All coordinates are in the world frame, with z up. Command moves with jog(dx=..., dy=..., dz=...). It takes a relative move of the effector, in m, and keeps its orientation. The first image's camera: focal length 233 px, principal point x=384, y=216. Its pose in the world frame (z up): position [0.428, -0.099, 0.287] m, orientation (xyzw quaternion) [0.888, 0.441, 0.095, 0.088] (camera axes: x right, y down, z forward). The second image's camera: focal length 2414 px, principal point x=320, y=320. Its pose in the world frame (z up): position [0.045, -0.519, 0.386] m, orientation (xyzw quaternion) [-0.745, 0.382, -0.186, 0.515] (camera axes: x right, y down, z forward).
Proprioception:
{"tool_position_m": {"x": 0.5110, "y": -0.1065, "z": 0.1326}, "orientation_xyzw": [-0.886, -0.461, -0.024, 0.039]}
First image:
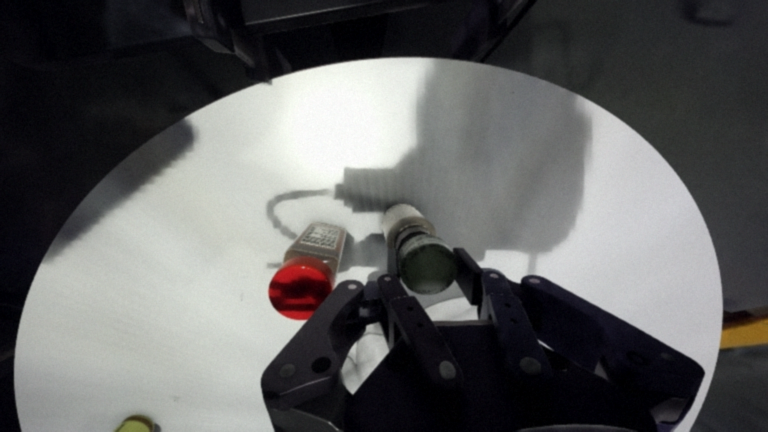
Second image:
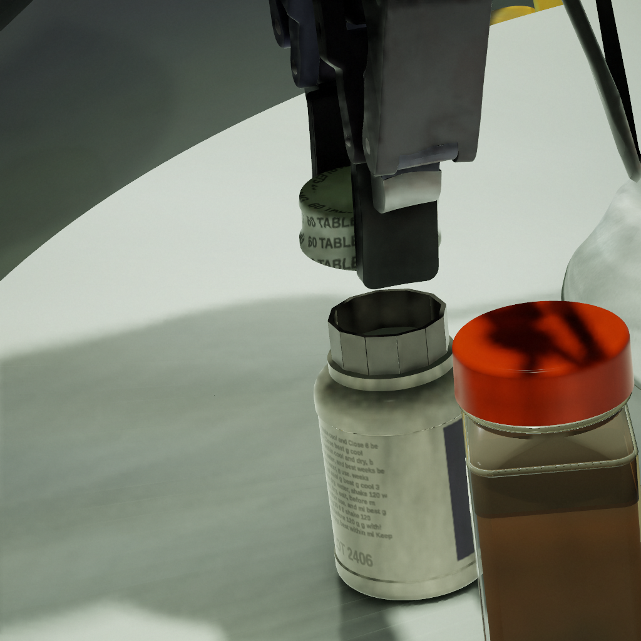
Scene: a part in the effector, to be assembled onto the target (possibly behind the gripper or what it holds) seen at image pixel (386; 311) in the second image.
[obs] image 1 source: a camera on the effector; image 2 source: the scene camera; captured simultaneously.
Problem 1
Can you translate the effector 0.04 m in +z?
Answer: jog(dx=0.0000, dy=0.0000, dz=0.0400)
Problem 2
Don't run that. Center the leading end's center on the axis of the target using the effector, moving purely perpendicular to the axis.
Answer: jog(dx=0.0021, dy=-0.0011, dz=0.0000)
